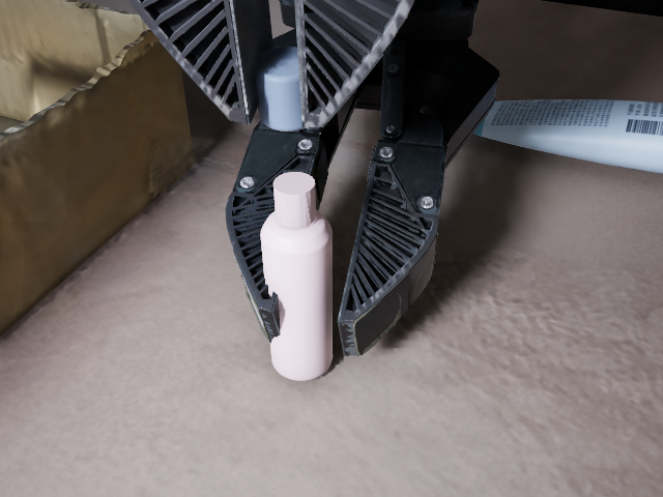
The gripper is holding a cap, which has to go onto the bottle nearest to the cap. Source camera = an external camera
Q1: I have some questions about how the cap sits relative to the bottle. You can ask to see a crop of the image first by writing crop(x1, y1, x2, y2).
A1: crop(140, 20, 370, 250)
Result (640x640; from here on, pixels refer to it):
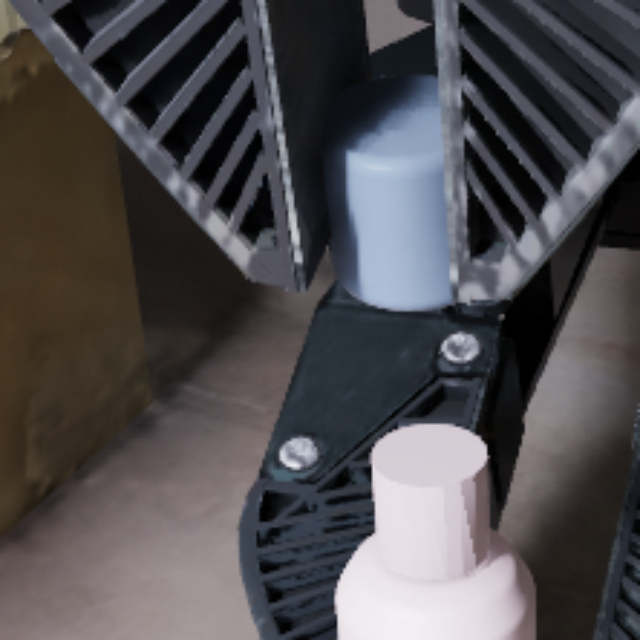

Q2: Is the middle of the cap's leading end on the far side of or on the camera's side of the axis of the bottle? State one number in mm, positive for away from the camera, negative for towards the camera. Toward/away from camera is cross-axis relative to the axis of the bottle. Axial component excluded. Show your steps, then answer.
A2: Leading end at (418,265), bottle at (429,454)
Gap along the axis ≈ 21.7 mm
Pushed straight on, it lands at (426,468)
Its miss has a component of 14.0 px towards the camera
Scale that way ≈ 5.55 px/mm
Offset = 14.0 / 5.55 = 2.5 mm
Final answer: -2.5

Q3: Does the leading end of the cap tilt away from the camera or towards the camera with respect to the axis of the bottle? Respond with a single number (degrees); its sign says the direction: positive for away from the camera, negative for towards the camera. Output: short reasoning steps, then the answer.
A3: If it were straight, the cap would be seen about 63° from end-on
It's seen about 55° from end-on
Its upper end leans 63 - 55 = 8° towards the camera, so its leading end points away from the camera
Final answer: 8

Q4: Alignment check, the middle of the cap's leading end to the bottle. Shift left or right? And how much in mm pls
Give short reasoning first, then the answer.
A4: Leading end at (418,265), bottle at (429,454)
Gap along the axis ≈ 21.7 mm
Pushed straight on, it lands at (426,468)
Its miss has a component of 3.2 px left
Scale that way ≈ 10.24 px/mm
Offset = 3.2 / 10.24 = 0.3 mm
Final answer: 0.3 mm right

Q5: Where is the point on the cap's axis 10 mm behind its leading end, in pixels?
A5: (408,167)

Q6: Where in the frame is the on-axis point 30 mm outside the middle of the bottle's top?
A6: (417,165)

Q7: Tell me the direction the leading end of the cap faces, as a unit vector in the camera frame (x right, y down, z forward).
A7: [0.04, 0.69, 0.73]
